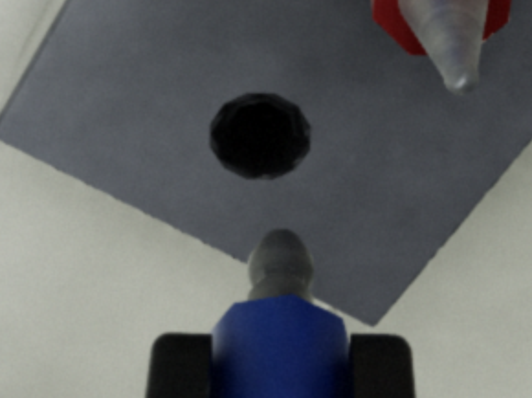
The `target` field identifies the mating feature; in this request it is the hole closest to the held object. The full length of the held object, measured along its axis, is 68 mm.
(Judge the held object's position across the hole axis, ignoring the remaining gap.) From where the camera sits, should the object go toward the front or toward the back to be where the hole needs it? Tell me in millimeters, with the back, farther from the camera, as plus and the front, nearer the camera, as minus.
+5.8 mm
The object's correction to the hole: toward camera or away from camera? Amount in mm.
Away from camera, 5.8 mm.
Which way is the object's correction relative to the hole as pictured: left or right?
Left
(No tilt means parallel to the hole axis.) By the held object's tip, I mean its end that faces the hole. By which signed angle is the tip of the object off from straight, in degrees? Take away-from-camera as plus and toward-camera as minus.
-6°
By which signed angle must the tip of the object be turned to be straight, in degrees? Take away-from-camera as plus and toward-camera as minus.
+6°
